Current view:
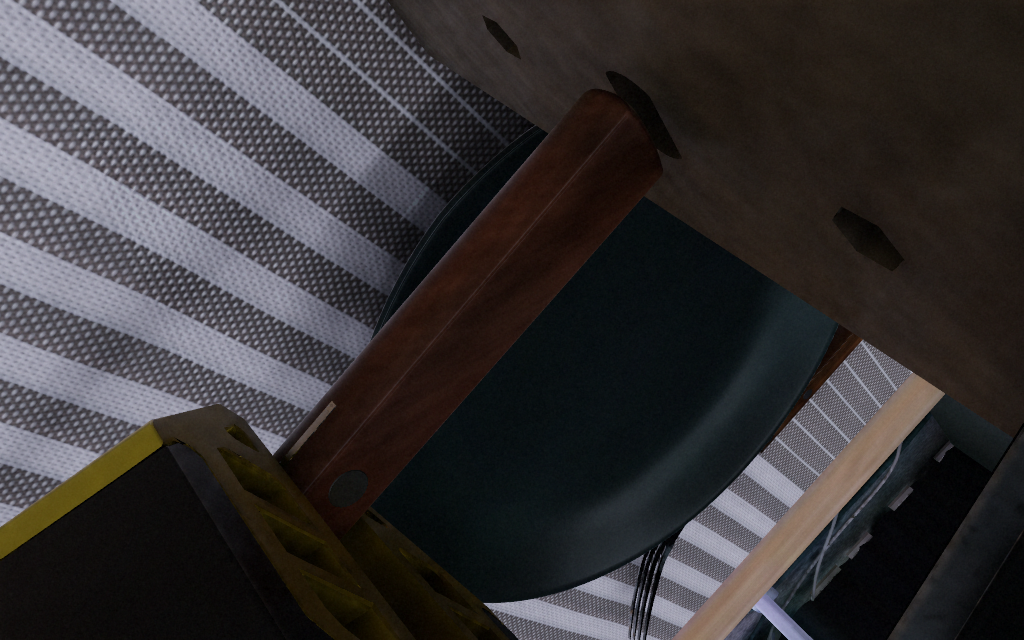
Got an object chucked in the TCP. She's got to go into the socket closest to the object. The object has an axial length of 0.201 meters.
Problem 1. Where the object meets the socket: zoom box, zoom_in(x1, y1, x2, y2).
zoom_in(280, 0, 800, 520)
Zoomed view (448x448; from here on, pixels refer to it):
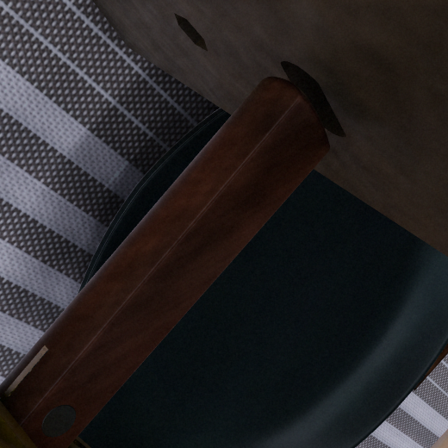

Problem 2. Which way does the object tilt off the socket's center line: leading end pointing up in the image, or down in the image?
up

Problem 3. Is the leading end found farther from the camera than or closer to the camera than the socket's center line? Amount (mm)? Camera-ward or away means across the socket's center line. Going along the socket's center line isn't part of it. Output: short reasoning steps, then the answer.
Leading end at (305, 104), socket at (313, 100)
Gap along the axis ≈ 3.7 mm
Pushed straight in, it lands at (322, 88)
Its miss has a component of 14.0 px closer to the camera
Scale that way ≈ 1.78 px/mm
Offset = 14.0 / 1.78 = 7.9 mm
Answer: closer, 7.9 mm

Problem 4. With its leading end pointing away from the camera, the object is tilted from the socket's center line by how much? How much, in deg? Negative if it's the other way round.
6
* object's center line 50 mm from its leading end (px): (101, 341)
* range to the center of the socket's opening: 13.5 cm
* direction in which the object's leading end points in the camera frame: [0.64, -0.76, 0.11]
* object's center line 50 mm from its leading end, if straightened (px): (84, 322)
